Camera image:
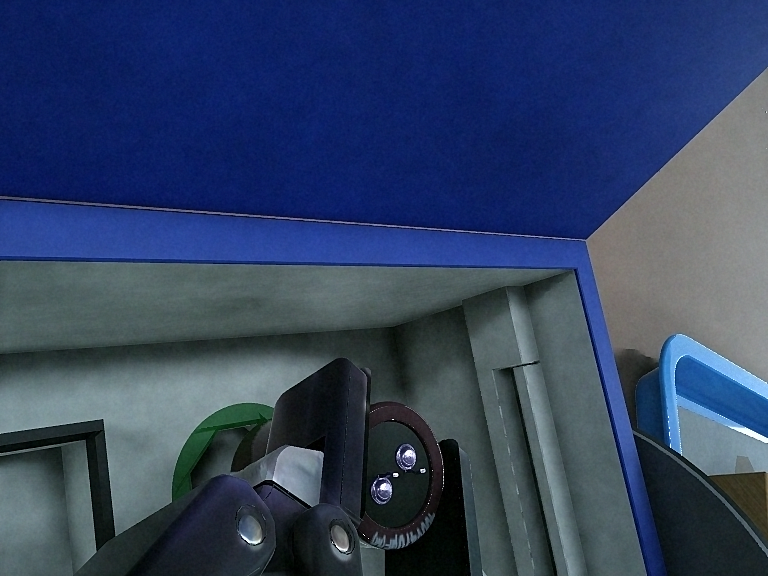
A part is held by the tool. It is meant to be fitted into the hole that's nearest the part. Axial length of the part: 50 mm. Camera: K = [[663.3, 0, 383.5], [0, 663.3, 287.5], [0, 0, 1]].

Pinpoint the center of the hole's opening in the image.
(251, 486)
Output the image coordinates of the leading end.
(279, 476)
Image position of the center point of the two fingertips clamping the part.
(374, 430)
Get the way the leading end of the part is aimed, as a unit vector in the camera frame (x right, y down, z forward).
[-0.65, 0.22, 0.73]
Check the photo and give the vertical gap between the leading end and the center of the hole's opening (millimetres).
6.4
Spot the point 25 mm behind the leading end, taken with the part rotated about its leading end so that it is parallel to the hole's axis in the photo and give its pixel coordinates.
(337, 470)
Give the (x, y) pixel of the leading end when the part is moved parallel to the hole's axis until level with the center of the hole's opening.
(266, 477)
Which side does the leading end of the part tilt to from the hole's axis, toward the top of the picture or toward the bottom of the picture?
Up
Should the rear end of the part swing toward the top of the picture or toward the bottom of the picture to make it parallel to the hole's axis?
Up
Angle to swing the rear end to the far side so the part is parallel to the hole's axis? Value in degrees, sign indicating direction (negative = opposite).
1
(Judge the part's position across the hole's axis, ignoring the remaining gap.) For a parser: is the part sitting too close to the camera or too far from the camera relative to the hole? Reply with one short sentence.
It is too far from the camera.
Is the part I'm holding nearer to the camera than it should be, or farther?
It's farther than it should be.
